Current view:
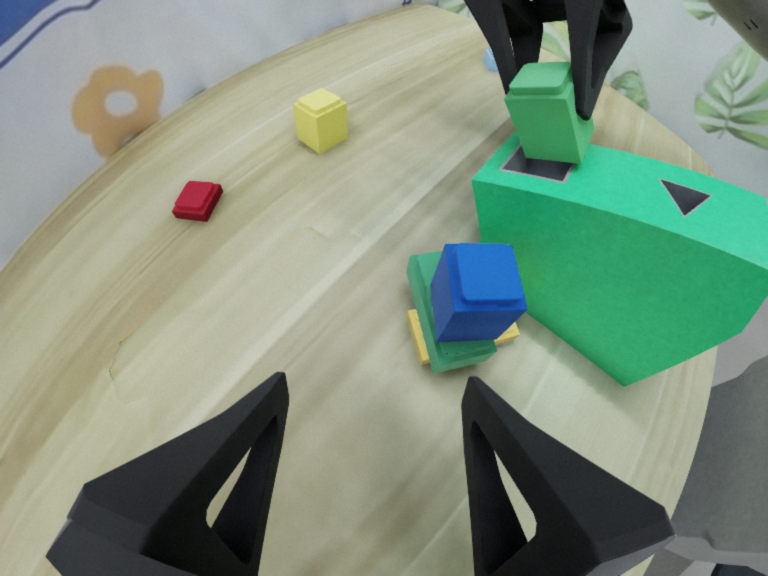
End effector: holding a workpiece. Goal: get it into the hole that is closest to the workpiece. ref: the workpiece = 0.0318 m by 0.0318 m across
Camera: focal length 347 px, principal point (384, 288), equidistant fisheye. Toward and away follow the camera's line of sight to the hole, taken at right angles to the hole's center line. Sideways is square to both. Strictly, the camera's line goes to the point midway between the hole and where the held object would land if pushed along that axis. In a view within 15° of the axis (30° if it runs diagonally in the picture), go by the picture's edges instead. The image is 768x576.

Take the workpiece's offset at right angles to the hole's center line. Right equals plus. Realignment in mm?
-11 mm
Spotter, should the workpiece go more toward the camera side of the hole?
Yes
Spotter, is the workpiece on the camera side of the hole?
No
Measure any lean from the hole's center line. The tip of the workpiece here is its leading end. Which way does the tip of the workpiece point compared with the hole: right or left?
Right
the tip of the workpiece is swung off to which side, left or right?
right
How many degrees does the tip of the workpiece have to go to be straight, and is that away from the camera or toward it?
9°, toward the camera
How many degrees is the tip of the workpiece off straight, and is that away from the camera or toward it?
9°, away from the camera
